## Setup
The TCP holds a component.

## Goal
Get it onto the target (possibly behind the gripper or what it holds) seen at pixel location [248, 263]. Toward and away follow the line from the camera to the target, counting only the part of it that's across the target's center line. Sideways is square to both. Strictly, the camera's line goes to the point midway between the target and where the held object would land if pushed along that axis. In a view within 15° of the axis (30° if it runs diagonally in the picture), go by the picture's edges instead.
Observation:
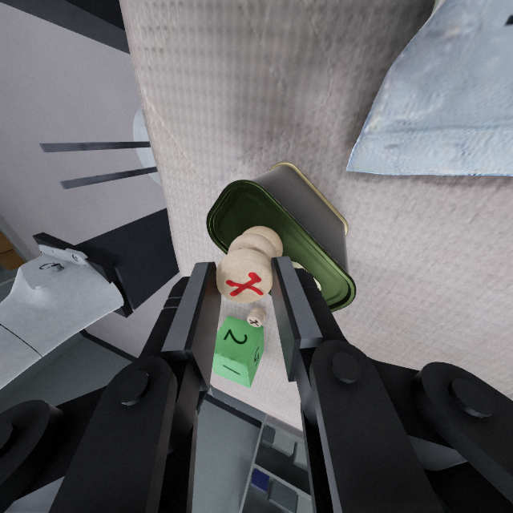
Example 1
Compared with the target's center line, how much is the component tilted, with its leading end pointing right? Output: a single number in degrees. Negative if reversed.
-21
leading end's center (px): (244, 269)
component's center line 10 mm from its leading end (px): (245, 284)
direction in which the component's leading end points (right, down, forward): [-0.07, -0.56, 0.83]
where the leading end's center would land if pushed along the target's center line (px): (249, 262)
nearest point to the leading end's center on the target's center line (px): (243, 269)
